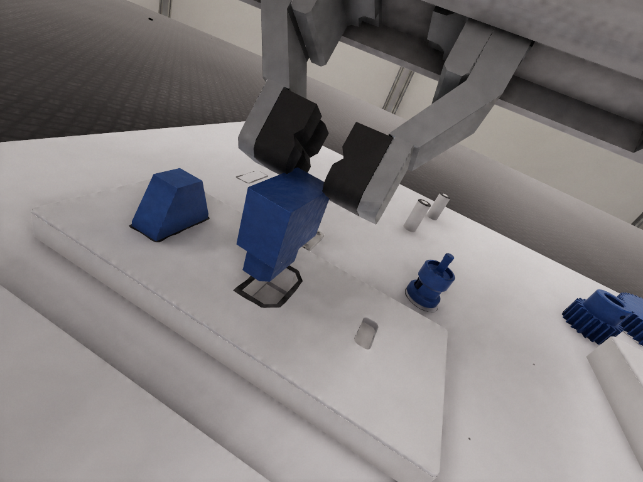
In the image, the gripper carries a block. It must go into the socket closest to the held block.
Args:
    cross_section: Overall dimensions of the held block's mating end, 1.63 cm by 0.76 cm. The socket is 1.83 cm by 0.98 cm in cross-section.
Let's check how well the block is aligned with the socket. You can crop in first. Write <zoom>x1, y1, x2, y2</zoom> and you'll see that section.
<zoom>150, 140, 350, 340</zoom>
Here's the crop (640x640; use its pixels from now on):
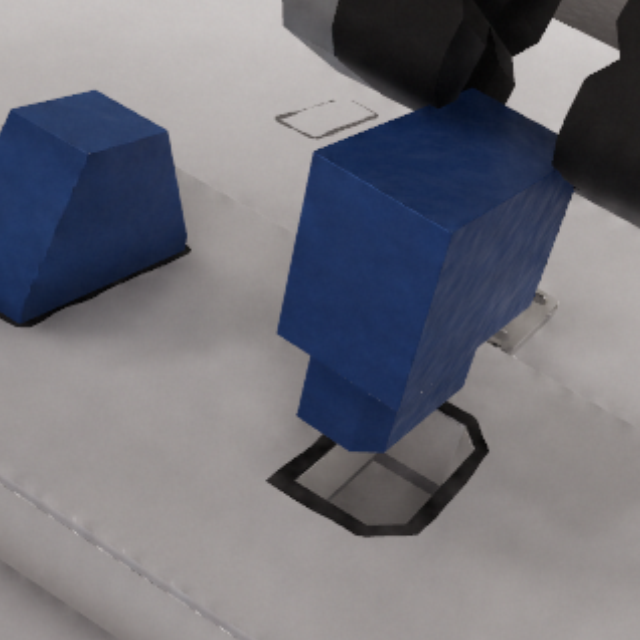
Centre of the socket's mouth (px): (398, 455)
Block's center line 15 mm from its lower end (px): (431, 257)
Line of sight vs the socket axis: 50°
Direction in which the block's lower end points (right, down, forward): [-0.30, 0.77, 0.56]
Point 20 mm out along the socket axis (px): (466, 271)
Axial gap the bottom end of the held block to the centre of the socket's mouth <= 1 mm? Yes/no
No
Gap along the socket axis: 4.9 mm
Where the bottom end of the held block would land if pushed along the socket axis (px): (376, 437)
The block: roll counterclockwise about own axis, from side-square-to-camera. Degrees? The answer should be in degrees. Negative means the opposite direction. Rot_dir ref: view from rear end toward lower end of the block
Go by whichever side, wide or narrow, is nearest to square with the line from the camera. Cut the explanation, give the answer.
-25
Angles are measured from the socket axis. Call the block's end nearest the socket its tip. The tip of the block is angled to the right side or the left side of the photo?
It is angled to the right side.
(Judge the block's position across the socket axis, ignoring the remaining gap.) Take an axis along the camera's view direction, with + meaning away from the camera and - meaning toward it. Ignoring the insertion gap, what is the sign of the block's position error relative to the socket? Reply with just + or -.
+
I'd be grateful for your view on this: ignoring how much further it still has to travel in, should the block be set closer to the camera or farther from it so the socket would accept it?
closer
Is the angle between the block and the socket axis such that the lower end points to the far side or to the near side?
Far side
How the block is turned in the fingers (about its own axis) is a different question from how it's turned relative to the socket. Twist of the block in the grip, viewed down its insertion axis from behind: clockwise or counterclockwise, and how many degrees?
Clockwise 3°
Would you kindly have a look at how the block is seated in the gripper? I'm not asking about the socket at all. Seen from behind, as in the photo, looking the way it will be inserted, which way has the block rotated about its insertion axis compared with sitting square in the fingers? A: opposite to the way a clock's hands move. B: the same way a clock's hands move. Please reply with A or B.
B
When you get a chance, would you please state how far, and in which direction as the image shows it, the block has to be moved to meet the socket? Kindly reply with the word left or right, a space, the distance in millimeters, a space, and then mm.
right 2.4 mm
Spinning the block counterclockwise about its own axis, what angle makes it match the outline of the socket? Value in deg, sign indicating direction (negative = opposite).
4
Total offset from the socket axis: 2.8 mm
